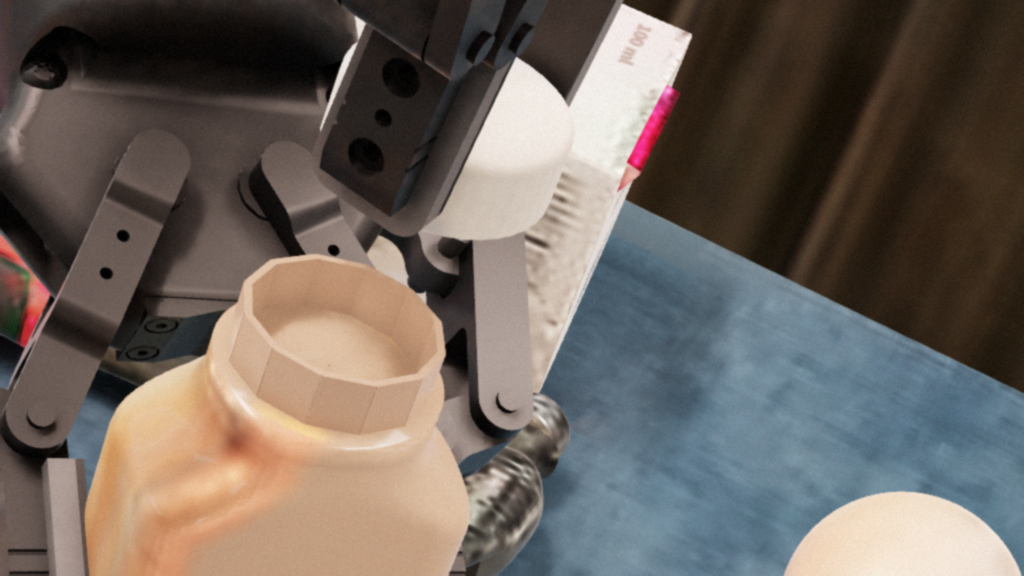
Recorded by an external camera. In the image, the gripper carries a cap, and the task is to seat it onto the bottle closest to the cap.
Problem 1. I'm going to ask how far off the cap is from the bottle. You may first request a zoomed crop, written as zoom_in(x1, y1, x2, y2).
zoom_in(70, 0, 630, 560)
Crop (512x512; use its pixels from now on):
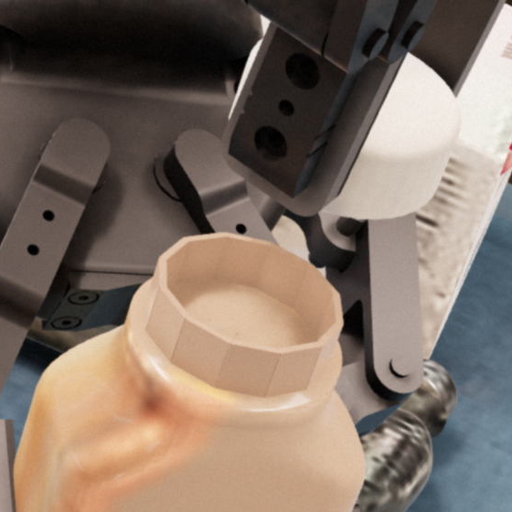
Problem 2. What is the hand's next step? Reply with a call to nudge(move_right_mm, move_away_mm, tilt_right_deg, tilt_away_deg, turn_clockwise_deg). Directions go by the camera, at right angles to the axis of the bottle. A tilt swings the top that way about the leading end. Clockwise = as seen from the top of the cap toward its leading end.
nudge(-5.4, -23.5, 0, 3, 0)
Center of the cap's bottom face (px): (333, 151)
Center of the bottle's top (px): (251, 290)
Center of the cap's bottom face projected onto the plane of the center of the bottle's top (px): (302, 235)
